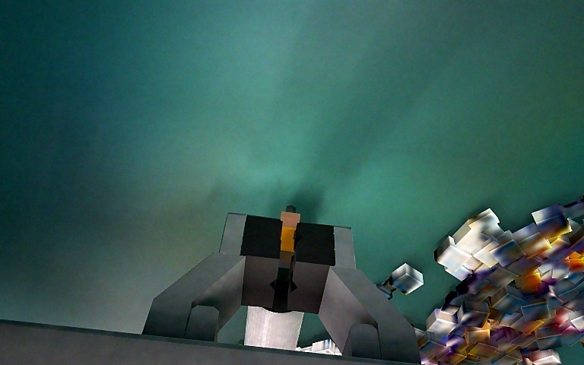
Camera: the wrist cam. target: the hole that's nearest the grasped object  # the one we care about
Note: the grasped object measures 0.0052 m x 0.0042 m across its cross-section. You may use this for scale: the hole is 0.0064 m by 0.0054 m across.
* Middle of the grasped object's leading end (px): (283, 261)
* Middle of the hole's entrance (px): (279, 288)
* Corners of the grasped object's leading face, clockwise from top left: (274, 255), (292, 257), (291, 269), (273, 266)
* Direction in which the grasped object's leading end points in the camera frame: [-0.12, 0.76, 0.63]
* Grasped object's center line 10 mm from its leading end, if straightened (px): (287, 237)
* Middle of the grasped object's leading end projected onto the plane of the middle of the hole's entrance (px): (280, 277)
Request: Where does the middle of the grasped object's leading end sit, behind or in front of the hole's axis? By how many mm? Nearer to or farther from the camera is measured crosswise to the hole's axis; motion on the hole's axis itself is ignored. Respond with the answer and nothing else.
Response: 4.1 mm behind
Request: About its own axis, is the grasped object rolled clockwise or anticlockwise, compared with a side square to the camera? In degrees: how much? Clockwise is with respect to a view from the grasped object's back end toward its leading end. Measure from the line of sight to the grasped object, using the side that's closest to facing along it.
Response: 2.5° anticlockwise
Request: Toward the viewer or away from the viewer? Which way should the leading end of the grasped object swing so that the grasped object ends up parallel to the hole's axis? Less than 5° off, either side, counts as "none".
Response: none
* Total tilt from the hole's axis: 0.3°
